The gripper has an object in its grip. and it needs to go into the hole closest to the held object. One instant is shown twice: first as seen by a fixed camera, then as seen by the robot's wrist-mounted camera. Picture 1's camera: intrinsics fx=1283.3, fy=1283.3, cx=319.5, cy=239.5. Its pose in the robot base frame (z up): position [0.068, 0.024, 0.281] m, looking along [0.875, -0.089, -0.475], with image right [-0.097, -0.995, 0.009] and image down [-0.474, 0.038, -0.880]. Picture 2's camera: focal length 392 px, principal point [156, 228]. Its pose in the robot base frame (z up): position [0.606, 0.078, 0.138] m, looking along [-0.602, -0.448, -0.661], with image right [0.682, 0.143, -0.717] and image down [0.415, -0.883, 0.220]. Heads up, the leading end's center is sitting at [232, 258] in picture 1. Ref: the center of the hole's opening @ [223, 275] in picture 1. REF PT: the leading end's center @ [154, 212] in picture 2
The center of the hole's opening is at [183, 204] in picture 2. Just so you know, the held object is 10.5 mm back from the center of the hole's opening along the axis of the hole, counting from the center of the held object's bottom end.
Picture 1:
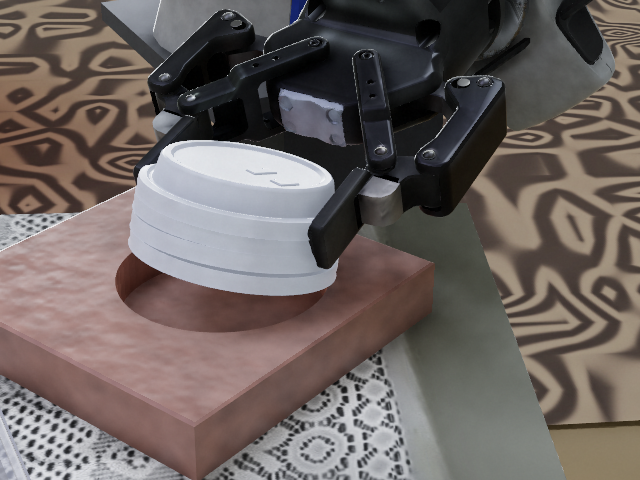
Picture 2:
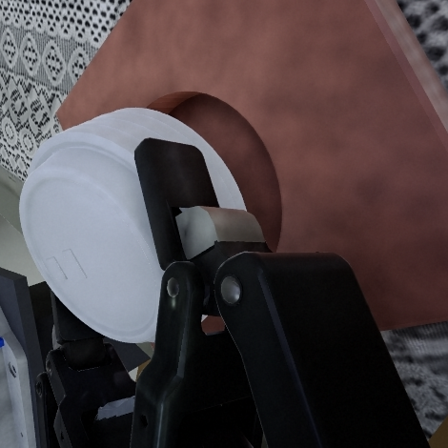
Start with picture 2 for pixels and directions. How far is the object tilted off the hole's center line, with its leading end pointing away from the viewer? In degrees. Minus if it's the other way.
3

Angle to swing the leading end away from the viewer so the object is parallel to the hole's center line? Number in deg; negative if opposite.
-3

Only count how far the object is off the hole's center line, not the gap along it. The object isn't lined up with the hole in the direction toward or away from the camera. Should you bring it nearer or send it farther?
Nearer

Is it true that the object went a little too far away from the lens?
Yes

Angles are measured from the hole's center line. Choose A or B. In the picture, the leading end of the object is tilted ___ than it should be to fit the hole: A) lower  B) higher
B
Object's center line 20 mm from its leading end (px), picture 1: [241, 209]
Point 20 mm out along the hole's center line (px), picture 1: [221, 230]
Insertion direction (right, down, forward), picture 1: [-0.01, 0.88, 0.48]
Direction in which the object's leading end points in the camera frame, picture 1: [-0.18, 0.95, 0.27]
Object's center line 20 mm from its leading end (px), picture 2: [121, 236]
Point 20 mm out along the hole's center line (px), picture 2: [147, 213]
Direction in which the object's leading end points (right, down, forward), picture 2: [0.58, -0.46, 0.67]
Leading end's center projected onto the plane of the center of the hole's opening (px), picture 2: [172, 207]
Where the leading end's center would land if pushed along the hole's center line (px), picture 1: [233, 281]
